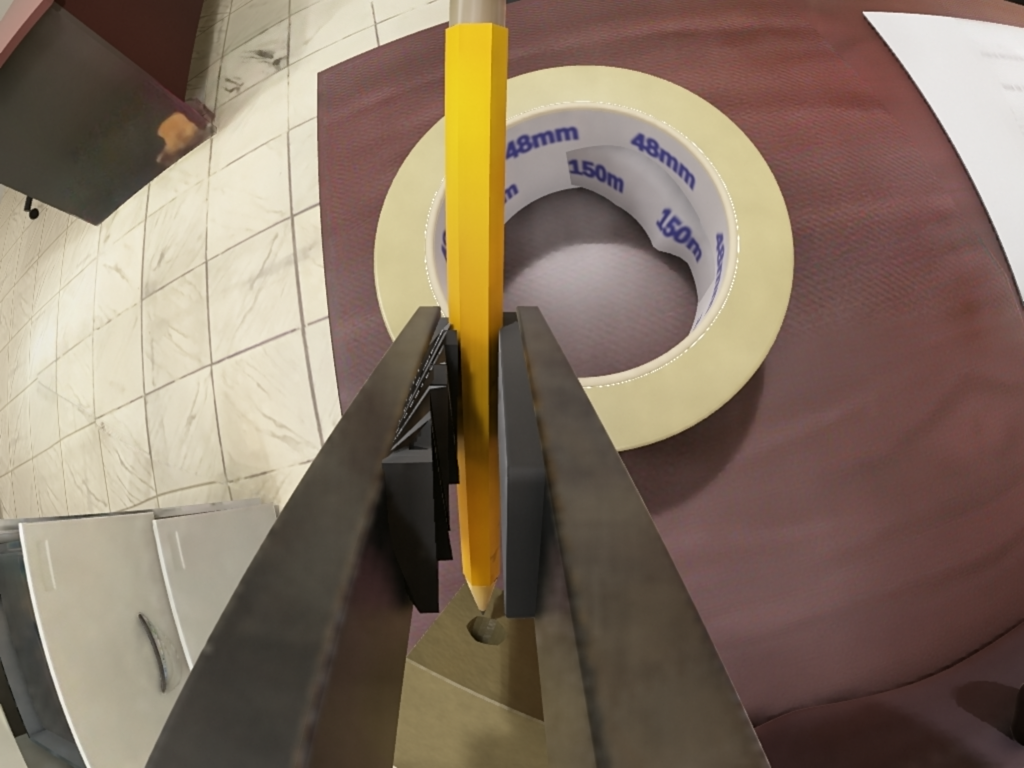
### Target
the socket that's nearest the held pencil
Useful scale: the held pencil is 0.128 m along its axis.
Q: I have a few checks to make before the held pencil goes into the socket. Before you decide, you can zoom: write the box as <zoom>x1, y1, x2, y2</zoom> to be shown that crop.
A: <zoom>400, 520, 560, 680</zoom>
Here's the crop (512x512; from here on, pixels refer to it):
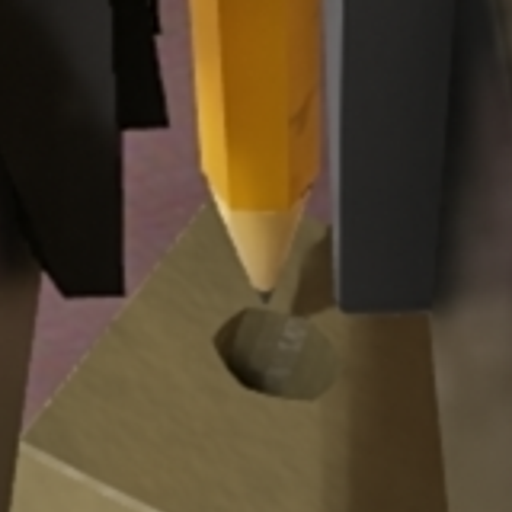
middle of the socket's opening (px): (278, 353)
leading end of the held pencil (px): (265, 301)
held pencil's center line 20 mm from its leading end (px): (259, 144)
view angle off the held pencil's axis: 33°
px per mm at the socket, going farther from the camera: 8.4
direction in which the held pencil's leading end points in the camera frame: [-0.02, 0.86, 0.51]
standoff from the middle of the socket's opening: 0.006 m
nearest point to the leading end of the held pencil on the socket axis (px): (297, 306)
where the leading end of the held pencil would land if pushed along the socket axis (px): (247, 348)
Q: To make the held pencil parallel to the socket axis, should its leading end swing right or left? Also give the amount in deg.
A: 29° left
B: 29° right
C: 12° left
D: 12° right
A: C
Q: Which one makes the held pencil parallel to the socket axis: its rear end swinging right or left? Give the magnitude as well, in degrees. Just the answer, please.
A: 12° right
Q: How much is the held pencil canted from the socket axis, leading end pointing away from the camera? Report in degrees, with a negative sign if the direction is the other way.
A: 18
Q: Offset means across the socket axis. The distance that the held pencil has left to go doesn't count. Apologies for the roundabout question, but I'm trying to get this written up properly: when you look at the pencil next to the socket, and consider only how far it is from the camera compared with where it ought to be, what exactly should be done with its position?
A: Move it farther from the camera
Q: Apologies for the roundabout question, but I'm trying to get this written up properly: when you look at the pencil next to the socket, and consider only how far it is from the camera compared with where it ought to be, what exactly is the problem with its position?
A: It's too close to the camera
